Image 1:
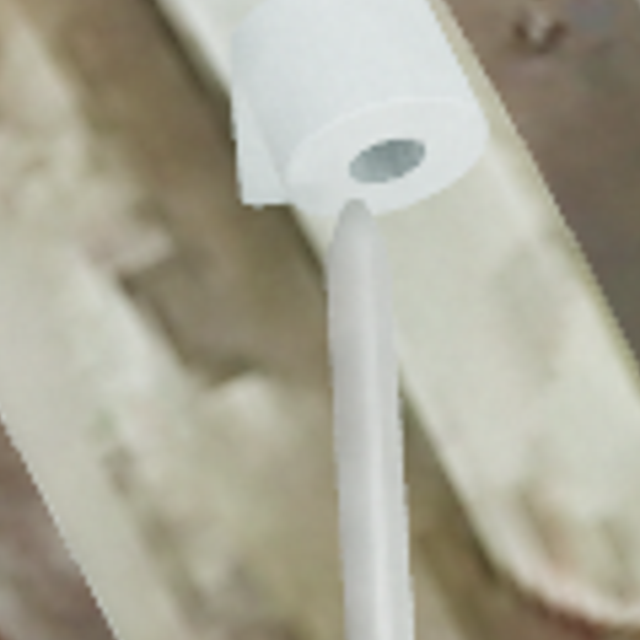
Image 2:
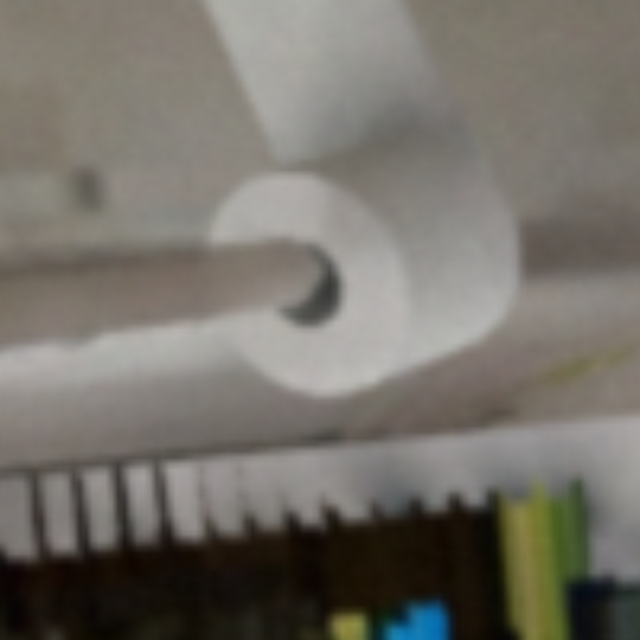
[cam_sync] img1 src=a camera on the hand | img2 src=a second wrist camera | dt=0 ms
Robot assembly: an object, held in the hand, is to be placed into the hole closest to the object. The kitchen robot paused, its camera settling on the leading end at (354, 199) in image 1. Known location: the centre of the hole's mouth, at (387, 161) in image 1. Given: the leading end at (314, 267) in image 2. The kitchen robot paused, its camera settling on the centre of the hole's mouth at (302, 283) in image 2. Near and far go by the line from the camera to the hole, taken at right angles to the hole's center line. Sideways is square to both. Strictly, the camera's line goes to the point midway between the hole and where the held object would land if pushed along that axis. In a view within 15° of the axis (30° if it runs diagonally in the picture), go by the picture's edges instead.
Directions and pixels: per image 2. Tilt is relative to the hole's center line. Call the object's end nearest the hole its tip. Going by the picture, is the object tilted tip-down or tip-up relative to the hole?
tip-down
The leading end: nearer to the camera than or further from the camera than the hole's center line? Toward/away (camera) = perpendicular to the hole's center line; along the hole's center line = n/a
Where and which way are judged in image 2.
Nearer
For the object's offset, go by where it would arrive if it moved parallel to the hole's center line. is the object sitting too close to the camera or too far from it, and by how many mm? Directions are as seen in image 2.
too close to the camera, 3.9 mm
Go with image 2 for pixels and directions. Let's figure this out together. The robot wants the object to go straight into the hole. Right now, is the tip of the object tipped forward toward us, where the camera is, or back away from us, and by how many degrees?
Back away from us, 15 degrees.
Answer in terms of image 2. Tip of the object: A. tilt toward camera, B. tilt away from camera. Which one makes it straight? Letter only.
A
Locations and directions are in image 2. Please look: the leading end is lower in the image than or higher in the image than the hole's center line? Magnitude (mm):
Higher, 0.9 mm
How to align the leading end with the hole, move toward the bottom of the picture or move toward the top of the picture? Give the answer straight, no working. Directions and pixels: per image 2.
Down
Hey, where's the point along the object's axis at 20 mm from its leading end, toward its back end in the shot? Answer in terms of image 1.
(364, 391)
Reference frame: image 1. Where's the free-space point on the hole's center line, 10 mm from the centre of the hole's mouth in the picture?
(424, 245)
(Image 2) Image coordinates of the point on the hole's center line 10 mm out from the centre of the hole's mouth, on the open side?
(230, 309)
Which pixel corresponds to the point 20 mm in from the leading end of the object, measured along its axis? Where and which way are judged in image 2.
(212, 281)
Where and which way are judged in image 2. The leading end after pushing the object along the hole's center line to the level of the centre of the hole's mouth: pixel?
(336, 259)
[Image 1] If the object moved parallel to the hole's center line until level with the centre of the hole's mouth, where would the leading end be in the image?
(343, 173)
